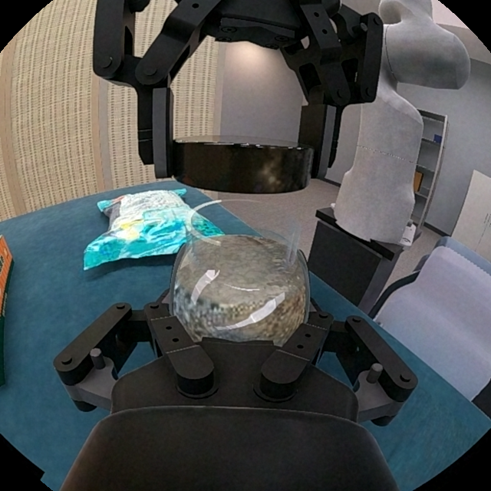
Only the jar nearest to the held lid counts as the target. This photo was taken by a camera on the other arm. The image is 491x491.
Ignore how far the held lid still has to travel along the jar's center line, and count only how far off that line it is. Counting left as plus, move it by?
-2.4 mm
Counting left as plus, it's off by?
2.4 mm
